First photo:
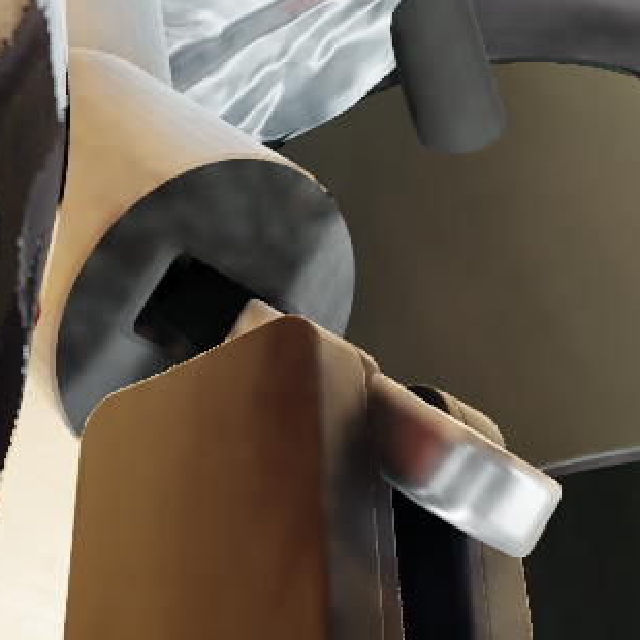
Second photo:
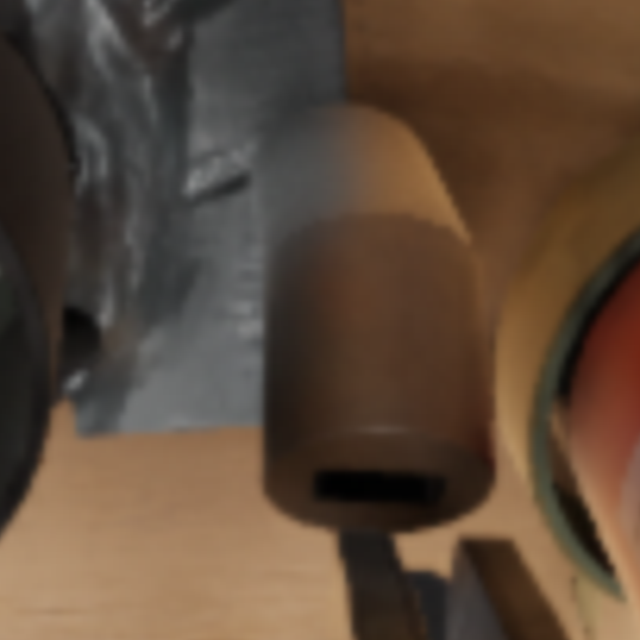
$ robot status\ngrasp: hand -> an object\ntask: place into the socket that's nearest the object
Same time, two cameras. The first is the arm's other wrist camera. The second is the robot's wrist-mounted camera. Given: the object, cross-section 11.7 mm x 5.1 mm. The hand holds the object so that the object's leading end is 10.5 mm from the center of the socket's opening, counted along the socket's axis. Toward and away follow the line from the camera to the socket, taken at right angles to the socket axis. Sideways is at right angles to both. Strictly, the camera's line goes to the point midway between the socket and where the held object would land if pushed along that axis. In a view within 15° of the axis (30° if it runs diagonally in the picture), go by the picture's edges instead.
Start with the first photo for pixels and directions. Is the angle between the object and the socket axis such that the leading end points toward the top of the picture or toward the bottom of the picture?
Down
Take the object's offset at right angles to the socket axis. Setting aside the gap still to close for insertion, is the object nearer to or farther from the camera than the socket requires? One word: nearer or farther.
nearer
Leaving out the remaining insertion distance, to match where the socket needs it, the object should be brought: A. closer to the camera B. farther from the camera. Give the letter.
B
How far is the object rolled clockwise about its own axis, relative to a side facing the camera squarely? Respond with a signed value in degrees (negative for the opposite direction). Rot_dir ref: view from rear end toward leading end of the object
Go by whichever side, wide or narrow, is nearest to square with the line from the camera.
-3
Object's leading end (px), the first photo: (266, 344)
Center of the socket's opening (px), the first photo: (213, 321)
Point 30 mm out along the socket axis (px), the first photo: (454, 531)
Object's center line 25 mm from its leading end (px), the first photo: (510, 505)
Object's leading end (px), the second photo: (407, 573)
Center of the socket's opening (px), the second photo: (378, 487)
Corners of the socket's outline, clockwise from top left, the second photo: (325, 470), (440, 476), (429, 503), (318, 498)
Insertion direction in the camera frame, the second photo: [0.04, -0.91, 0.42]
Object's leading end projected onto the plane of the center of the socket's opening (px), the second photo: (405, 495)
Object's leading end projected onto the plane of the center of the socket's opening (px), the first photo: (196, 284)
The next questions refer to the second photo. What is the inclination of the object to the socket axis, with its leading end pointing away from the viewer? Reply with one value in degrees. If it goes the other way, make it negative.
-5
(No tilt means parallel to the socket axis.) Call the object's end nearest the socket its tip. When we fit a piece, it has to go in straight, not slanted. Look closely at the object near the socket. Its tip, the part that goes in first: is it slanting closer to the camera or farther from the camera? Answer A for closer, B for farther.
A
